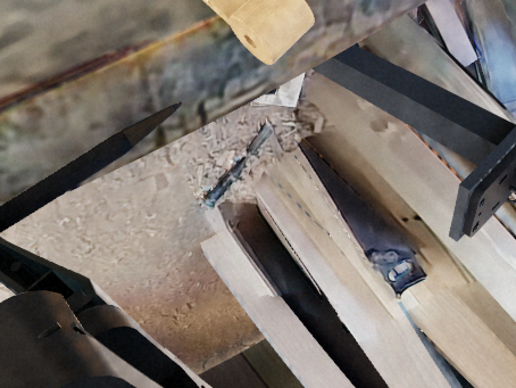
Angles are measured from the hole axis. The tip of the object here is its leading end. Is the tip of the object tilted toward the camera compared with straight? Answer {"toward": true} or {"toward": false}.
{"toward": false}
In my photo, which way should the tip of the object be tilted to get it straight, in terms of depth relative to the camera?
Toward the camera
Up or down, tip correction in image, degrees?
Up 8°
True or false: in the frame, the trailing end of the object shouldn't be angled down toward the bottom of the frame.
False
